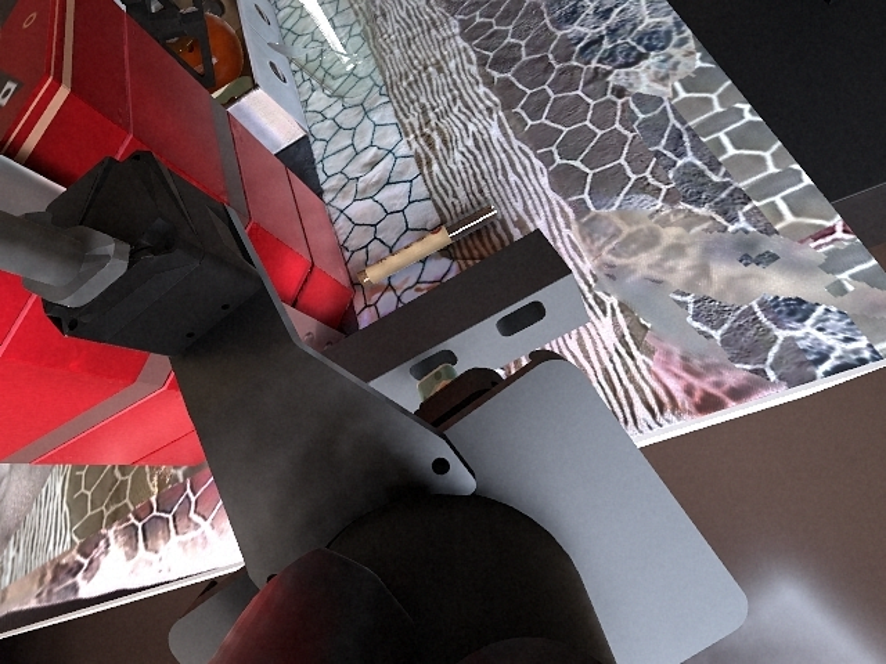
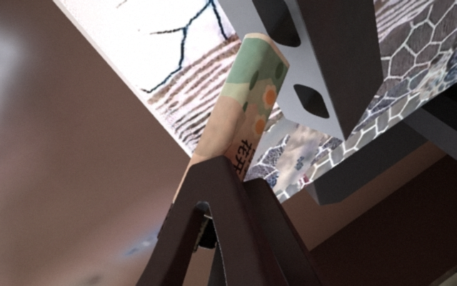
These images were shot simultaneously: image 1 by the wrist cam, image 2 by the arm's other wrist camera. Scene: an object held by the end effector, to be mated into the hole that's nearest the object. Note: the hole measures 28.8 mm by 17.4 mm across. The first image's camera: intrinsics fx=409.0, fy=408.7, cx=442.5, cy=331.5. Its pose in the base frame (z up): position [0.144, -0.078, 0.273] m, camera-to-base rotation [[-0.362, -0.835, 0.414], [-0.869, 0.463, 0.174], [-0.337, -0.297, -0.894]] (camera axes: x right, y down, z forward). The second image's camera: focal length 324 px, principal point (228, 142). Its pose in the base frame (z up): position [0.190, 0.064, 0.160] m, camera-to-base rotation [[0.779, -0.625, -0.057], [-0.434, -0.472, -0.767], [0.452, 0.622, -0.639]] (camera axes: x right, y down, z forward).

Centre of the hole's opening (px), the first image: (433, 365)
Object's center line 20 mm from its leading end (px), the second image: (249, 95)
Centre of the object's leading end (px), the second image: (268, 50)
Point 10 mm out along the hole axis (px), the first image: (437, 378)
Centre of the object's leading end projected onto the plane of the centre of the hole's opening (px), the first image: (431, 360)
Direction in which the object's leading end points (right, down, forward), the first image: [-0.24, -0.51, 0.83]
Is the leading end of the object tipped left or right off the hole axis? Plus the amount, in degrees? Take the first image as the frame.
4° left
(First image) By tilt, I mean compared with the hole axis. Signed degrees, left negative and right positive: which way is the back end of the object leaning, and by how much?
+4°
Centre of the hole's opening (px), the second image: (276, 21)
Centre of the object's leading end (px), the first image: (436, 378)
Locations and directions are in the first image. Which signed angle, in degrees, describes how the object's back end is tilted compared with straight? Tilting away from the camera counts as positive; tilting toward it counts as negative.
-12°
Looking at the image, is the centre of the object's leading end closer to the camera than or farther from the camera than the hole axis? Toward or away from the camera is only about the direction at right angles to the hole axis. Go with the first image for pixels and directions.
Closer
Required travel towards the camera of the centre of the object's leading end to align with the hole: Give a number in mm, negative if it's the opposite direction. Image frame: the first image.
-5.0
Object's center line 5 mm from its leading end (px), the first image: (438, 383)
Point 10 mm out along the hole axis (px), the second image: (263, 39)
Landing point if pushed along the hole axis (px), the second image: (287, 24)
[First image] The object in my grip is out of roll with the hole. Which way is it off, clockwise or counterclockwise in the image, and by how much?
Counterclockwise, by 4°.
